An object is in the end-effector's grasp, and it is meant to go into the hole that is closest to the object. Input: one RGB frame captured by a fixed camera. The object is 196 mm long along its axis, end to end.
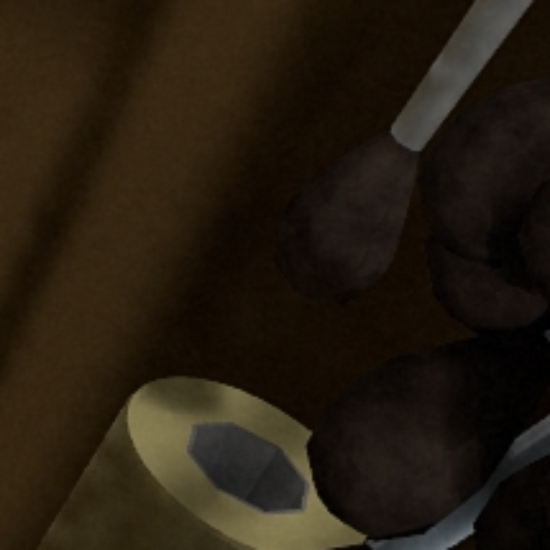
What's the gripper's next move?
Tilt the object's rear end 3° to the left and 3° toward the viewer, pivoting on its leading end. Shift the object 5.3 mm to the right and 5.0 mm toward the viewer. Then slide it straight in.
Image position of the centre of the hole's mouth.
(248, 468)
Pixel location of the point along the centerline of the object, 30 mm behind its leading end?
(460, 62)
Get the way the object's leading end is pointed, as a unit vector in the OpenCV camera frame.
[-0.53, 0.71, 0.46]
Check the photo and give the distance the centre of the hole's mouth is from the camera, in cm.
49.0 cm
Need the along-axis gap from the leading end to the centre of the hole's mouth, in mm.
18.8 mm
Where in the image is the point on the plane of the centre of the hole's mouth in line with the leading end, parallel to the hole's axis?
(218, 420)
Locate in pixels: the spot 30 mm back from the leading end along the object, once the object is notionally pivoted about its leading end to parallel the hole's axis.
(444, 58)
